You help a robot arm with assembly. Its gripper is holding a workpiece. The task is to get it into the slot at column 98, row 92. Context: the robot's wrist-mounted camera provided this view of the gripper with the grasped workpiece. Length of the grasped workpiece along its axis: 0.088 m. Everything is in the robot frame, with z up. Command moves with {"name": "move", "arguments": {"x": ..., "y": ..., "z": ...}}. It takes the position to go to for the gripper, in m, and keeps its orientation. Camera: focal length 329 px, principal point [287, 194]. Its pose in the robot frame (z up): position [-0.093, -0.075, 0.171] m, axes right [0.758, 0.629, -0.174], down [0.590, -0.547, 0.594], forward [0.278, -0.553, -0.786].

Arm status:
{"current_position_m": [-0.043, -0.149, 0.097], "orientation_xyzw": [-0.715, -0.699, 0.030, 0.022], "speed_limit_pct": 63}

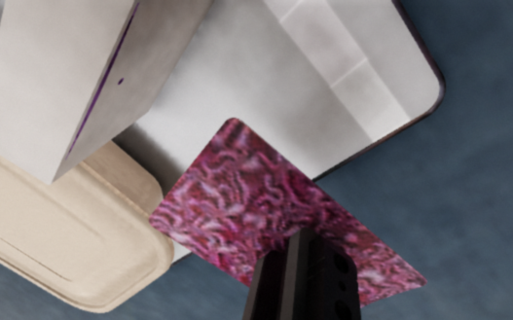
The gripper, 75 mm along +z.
{"name": "move", "arguments": {"x": -0.043, "y": -0.149, "z": 0.172}}

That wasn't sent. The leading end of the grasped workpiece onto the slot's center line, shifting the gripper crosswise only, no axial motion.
{"name": "move", "arguments": {"x": -0.043, "y": -0.150, "z": 0.088}}
